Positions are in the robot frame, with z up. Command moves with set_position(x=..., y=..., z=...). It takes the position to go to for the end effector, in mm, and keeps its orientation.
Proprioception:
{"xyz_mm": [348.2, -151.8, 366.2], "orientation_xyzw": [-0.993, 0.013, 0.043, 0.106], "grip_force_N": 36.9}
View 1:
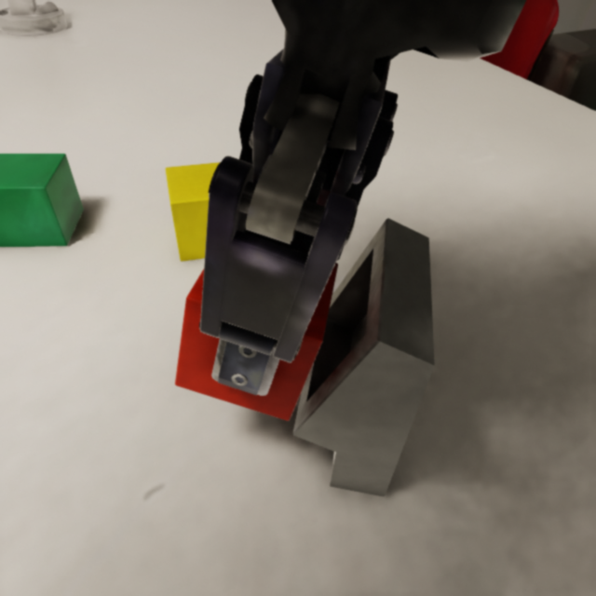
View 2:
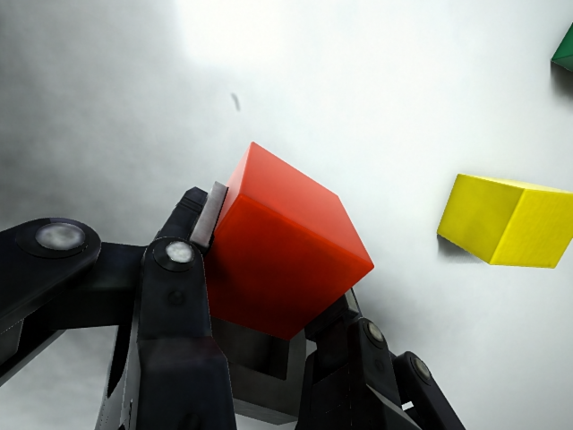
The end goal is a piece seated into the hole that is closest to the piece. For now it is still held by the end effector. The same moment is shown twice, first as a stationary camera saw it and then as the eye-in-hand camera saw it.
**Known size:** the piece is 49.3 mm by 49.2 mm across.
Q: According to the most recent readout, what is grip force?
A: 36.9 N
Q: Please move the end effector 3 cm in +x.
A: set_position(x=378.2, y=-151.8, z=366.2)
